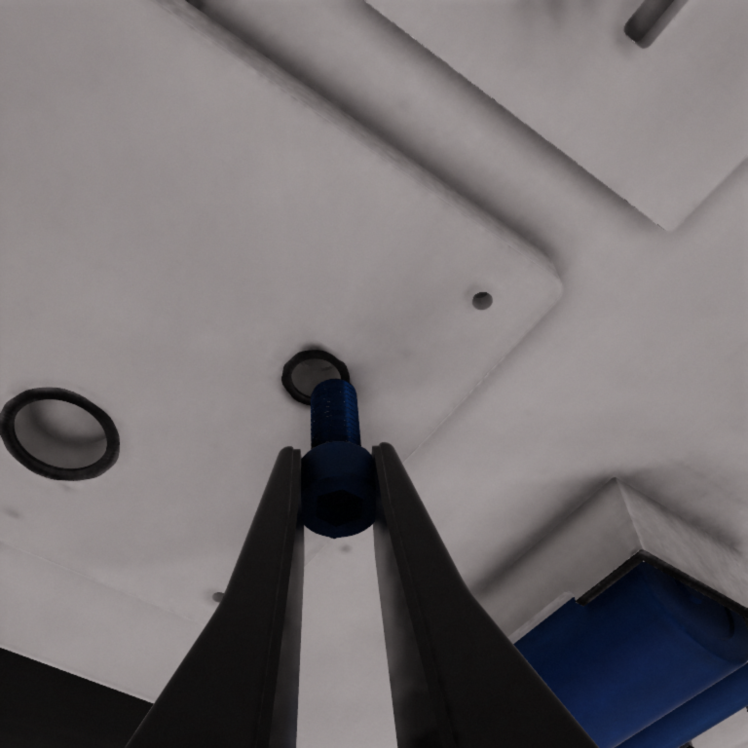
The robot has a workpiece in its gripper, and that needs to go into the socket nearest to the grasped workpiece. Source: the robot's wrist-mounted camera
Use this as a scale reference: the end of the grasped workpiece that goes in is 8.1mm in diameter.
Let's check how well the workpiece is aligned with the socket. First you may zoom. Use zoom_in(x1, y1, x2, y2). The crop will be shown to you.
zoom_in(240, 330, 430, 520)
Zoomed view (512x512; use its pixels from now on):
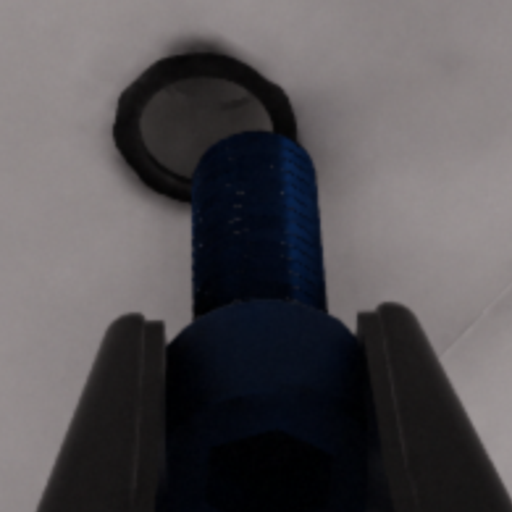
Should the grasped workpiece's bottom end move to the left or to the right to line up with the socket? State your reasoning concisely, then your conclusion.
Leading end at (253, 176), socket at (206, 132)
Gap along the axis ≈ 1.8 mm
Pushed straight in, it lands at (255, 160)
Its miss has a component of 51.0 px to the right
Scale that way ≈ 15.23 px/mm
Offset = 51.0 / 15.23 = 3.3 mm
=> Left
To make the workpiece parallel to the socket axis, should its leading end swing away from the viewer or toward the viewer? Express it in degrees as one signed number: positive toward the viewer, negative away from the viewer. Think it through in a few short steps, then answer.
Leading end at (253, 176)
20 mm back along its center line: (263, 379)
If it were straight, that would be at (240, 380)
The difference has a component of 2.3 px toward the viewer
At about 13.13 px/mm, that's 2.3 / 13.13 = 0.2 mm
Its back end leans asin(0.2 / 20) = 1° that way, so its leading end points away from the viewer
=> 1
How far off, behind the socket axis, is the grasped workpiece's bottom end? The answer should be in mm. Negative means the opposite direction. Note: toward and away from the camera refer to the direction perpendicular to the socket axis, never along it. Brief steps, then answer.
Leading end at (253, 176), socket at (206, 132)
Gap along the axis ≈ 1.8 mm
Pushed straight in, it lands at (255, 160)
Its miss has a component of 23.6 px away from the viewer
Scale that way ≈ 12.41 px/mm
Offset = 23.6 / 12.41 = 1.9 mm
=> 1.9
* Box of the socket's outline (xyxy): [139, 77, 272, 186]
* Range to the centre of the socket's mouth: 13.8 cm
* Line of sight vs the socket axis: 35 degrees
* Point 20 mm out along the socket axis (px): (185, 330)
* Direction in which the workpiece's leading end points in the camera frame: [-0.07, -0.56, 0.82]
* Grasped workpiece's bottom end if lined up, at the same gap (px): (204, 148)
